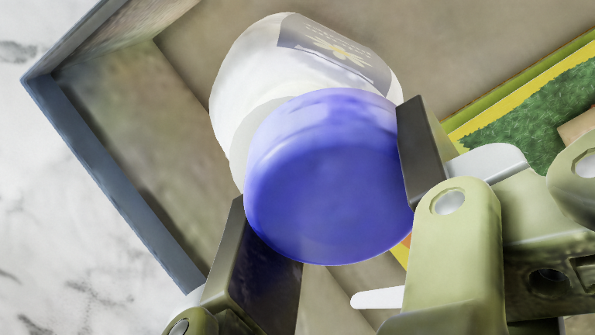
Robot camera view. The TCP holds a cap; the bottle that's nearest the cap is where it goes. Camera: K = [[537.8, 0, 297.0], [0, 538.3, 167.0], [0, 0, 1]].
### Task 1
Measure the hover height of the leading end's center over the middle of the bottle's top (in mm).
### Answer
18.2 mm
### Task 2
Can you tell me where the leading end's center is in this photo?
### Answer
(332, 159)
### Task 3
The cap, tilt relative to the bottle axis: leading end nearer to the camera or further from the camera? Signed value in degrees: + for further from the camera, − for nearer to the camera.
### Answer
-17
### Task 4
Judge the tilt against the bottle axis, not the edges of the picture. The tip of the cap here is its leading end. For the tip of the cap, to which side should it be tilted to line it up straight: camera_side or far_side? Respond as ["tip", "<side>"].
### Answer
["tip", "far_side"]
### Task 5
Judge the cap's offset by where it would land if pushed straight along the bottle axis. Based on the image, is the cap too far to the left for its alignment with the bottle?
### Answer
No
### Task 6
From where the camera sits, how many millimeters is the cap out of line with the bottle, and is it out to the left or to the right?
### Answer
9.3 mm, to the right
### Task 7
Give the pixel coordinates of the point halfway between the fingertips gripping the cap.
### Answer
(345, 177)
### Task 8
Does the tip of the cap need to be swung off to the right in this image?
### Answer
Yes.
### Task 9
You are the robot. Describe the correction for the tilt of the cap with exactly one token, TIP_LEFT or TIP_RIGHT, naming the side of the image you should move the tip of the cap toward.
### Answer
TIP_RIGHT
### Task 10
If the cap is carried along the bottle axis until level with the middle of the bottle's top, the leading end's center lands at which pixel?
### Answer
(333, 136)
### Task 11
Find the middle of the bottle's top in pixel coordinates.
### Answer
(294, 161)
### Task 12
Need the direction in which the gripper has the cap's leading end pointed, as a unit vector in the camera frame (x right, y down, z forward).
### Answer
[-0.02, -0.63, 0.78]
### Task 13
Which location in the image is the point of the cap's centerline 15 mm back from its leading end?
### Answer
(337, 203)
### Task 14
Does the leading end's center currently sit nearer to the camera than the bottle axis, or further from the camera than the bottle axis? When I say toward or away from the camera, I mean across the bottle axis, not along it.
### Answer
nearer
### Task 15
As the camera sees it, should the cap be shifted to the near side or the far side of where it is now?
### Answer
the far side
